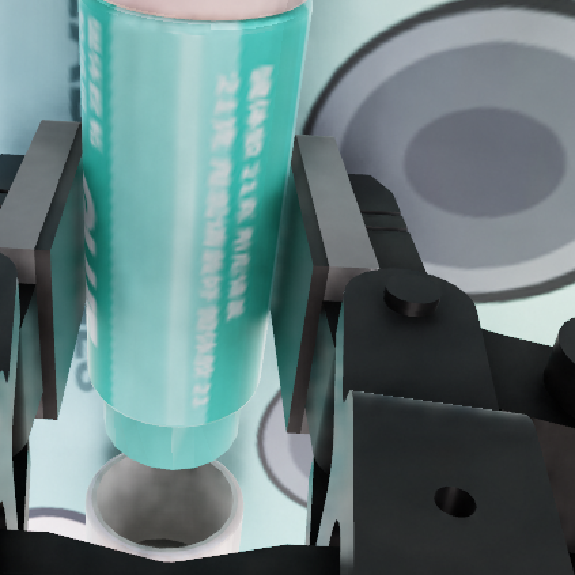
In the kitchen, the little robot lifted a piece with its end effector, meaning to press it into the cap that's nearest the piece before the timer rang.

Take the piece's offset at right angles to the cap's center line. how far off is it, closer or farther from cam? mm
farther, 2.4 mm
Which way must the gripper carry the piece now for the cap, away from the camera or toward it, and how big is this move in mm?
Toward the camera, 2.4 mm.
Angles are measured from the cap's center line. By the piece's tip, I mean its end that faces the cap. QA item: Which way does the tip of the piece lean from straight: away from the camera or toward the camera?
The tip leans 4° away from the camera.
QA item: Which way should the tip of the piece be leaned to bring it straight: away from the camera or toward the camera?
The tip should be leaned 4° toward the camera.
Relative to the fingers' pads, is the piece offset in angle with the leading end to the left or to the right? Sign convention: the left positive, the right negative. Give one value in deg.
0
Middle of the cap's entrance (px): [165, 495]
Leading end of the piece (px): [171, 419]
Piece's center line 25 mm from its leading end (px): [179, 289]
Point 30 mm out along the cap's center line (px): [171, 344]
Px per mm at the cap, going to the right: 6.2
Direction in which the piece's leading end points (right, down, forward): [-0.05, 0.78, 0.62]
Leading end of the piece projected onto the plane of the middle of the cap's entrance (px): [168, 485]
